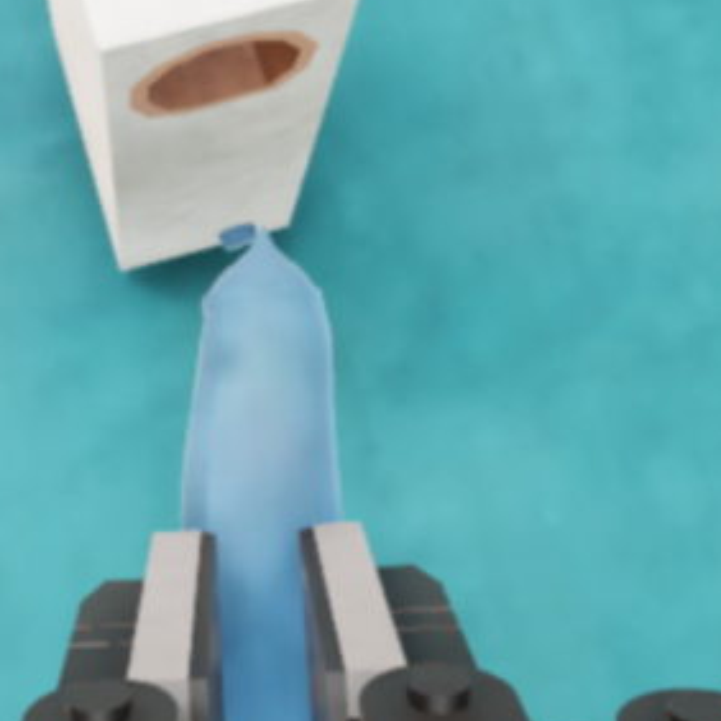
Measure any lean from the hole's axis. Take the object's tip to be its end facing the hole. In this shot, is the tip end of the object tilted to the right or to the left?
It's tilted to the right.
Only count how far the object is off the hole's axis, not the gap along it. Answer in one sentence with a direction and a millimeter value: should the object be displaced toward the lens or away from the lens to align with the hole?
It should be displaced 7.1 mm toward the lens.
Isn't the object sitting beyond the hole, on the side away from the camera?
Yes
